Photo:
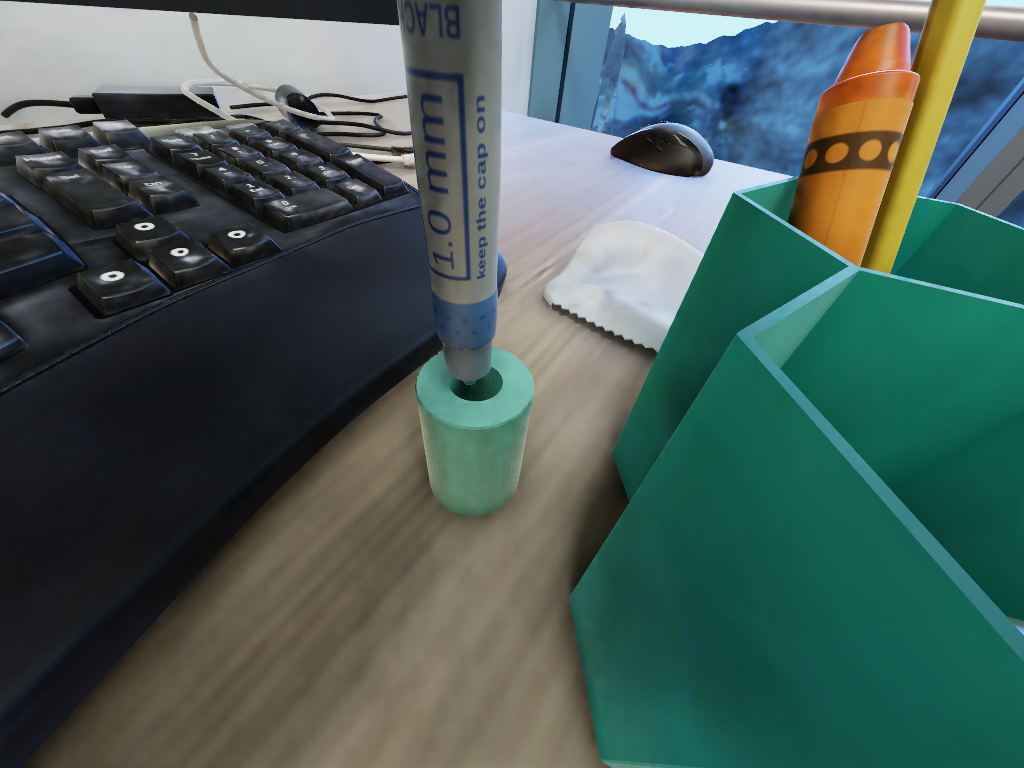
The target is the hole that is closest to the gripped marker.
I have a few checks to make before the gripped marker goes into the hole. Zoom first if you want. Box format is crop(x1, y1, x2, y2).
crop(370, 190, 650, 470)
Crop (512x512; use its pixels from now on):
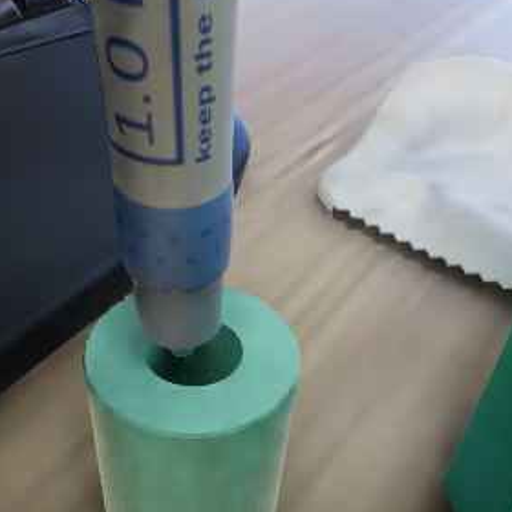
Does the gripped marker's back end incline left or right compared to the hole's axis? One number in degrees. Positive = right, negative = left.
-2
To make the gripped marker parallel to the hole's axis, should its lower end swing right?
No
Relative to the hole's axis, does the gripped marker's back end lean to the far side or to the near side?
Near side
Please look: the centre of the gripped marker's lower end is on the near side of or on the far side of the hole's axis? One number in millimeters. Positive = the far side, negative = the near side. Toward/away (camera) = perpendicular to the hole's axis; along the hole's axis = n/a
-3
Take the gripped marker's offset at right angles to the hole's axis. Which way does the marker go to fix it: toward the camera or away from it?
Away from the camera, 3 mm.
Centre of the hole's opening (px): (193, 349)
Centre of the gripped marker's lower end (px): (182, 353)
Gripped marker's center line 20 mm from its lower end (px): (176, 229)
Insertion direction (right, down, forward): [-0.08, 0.71, 0.70]
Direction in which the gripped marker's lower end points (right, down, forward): [-0.05, 0.66, 0.75]
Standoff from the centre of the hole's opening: 2 mm
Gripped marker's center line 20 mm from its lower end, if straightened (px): (181, 223)
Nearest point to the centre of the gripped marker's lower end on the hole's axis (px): (193, 338)
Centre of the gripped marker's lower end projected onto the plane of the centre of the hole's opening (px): (182, 364)
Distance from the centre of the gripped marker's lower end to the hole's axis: 3 mm
